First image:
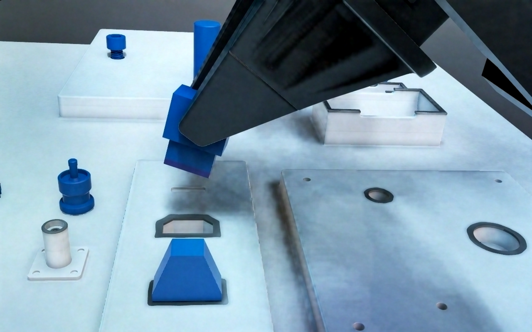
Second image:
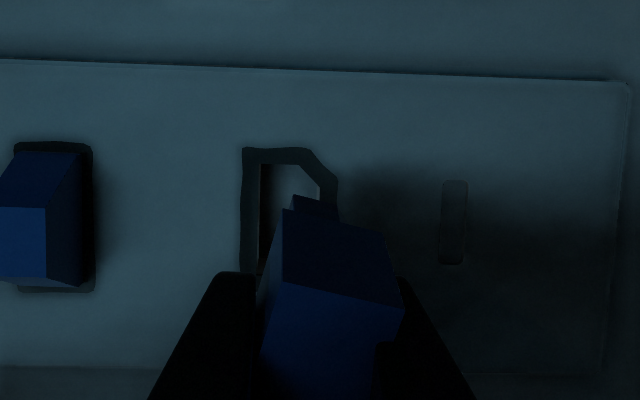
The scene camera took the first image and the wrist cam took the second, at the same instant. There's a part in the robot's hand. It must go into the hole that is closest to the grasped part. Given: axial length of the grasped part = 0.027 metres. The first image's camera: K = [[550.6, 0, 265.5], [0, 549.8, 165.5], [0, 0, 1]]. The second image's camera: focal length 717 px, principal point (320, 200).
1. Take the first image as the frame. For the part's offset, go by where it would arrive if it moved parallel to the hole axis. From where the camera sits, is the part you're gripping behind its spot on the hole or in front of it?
Behind
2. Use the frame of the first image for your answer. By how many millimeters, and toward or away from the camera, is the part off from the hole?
2 mm away from the camera.
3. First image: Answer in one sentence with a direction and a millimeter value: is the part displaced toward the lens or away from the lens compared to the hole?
It is displaced 2 mm away from the lens.
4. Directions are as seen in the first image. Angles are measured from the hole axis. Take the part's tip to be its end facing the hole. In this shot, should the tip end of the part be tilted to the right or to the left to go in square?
It should be tilted to the right.
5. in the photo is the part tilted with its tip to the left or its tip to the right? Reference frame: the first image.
left
